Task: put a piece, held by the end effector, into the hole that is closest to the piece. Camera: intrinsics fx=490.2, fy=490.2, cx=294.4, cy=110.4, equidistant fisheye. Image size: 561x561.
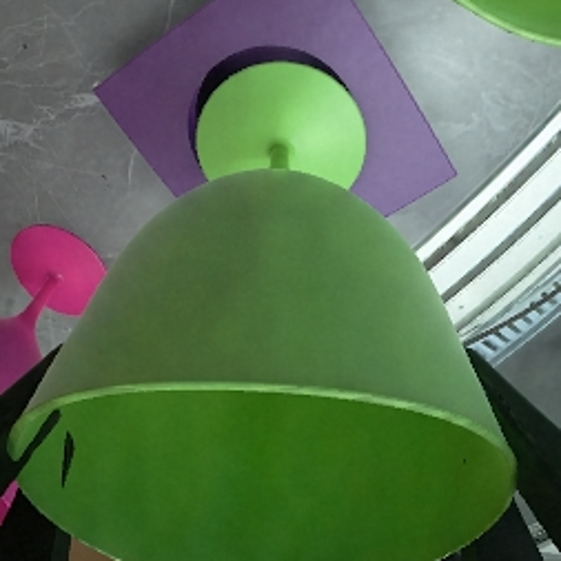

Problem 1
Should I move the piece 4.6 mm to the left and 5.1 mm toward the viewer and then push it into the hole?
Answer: Yes. It's already straight, so go ahead.

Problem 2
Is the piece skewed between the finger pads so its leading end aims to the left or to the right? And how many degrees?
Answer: 1° right

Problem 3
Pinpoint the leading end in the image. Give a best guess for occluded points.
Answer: (280, 144)

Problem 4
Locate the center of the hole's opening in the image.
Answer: (272, 130)

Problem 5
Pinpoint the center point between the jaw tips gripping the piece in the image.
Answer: (264, 376)

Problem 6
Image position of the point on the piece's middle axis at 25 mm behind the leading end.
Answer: (279, 168)

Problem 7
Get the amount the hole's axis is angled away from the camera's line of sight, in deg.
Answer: 21

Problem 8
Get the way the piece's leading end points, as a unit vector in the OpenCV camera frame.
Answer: [0.00, -0.32, 0.95]

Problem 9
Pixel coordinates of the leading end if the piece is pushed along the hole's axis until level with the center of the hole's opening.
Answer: (281, 142)

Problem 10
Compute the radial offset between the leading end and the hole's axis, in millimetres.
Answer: 6.9
